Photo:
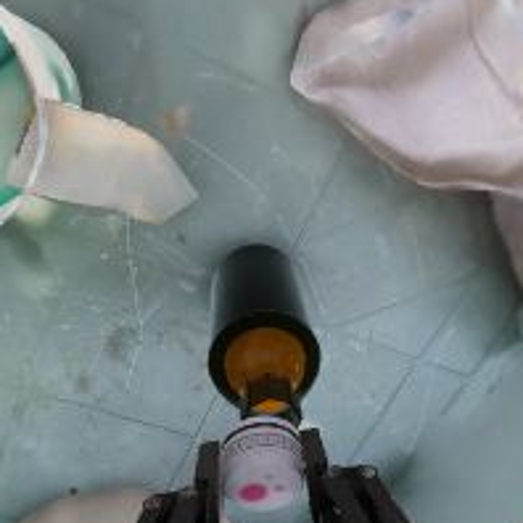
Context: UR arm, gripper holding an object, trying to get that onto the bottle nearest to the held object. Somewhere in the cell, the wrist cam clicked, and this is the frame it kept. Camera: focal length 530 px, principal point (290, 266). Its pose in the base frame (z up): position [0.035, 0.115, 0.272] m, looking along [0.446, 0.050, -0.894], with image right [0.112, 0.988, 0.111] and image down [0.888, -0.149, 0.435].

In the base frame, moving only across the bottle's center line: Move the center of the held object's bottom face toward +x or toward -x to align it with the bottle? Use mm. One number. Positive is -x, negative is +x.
3.3
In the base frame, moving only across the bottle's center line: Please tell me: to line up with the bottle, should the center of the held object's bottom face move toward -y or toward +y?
+y
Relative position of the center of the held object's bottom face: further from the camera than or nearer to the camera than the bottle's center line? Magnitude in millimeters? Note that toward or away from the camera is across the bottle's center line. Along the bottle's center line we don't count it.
Further, 3.6 mm
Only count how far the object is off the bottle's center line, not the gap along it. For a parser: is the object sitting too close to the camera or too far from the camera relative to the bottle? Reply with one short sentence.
It is too far from the camera.
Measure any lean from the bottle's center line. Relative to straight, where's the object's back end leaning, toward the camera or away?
It's leaning away from the camera.
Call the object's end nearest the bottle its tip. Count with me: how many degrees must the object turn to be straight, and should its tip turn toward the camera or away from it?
7 degrees, away from the camera.
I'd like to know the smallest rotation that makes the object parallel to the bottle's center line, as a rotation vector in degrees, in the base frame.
[-1, -7, 0]
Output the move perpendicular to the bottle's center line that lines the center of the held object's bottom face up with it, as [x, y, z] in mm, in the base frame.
[-3.3, 5.0, 0.0]
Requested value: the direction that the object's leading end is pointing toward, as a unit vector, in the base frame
[-0.12, 0.02, -0.99]
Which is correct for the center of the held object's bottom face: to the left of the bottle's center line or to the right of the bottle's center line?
Left
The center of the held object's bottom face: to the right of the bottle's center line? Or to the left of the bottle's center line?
Left
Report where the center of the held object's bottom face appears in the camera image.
(260, 443)
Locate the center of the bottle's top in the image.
(271, 421)
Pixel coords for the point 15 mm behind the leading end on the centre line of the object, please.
(263, 478)
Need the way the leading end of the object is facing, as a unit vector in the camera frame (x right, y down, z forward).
[-0.11, -0.54, 0.84]
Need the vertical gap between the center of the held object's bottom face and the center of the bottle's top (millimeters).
7.0 mm
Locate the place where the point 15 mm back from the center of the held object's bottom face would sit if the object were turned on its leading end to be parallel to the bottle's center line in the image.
(263, 475)
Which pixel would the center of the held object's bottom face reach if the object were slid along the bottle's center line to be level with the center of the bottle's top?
(259, 429)
